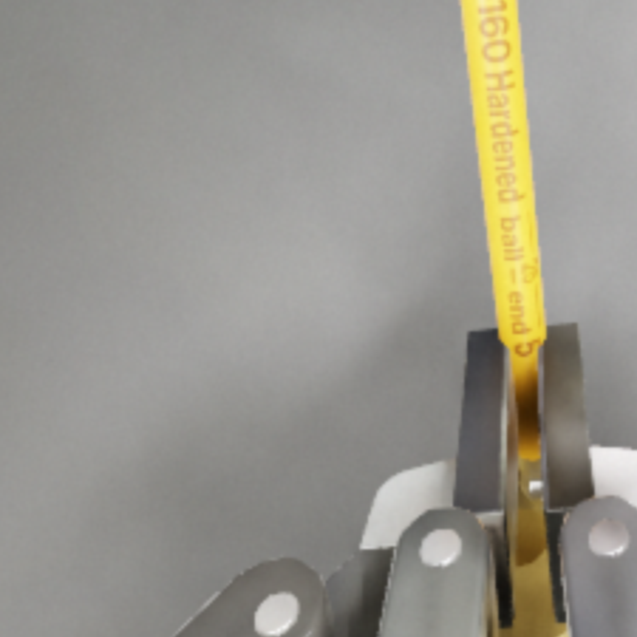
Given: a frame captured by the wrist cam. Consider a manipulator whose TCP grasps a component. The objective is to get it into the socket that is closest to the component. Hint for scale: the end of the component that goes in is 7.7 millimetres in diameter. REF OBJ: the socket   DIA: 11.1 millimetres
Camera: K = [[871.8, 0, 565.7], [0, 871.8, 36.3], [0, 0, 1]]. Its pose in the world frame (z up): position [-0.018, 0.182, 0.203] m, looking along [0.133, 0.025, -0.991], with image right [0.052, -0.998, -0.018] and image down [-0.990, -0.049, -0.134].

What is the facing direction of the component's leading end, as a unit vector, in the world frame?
[-0.85, -0.10, -0.51]

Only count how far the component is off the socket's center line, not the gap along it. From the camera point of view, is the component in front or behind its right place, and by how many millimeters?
Behind, 7 mm

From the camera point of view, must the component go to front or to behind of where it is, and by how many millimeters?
To front, 7 mm

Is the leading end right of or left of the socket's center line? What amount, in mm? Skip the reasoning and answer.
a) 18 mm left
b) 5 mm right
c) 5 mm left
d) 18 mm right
b

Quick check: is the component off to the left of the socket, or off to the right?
It's off to the right.

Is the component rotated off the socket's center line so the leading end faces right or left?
Left

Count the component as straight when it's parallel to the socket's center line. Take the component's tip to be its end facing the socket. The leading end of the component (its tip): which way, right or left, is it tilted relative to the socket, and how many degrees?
Left, 4.1°

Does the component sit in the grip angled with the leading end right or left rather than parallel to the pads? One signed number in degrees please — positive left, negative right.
-0.1

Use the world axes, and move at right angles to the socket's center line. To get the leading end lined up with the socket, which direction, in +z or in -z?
+z

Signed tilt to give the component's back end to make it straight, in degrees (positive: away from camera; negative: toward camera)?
+1.7°

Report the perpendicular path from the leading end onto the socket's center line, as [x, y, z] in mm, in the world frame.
[-4.6, 3.0, 6.8]

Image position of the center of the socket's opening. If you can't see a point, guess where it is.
(518, 537)

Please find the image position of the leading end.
(538, 489)

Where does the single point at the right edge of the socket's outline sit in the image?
(549, 527)

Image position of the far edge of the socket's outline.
(513, 510)

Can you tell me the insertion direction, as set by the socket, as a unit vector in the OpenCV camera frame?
[0.14, 0.92, 0.38]

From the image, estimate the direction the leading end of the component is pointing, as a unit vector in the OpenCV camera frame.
[0.06, 0.92, 0.39]

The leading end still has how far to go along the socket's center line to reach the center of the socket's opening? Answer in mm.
1 mm

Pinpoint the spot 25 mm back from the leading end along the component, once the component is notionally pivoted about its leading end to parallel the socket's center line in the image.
(516, 383)

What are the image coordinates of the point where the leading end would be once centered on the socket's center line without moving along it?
(517, 532)

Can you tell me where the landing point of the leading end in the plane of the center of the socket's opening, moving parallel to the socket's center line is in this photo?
(539, 494)
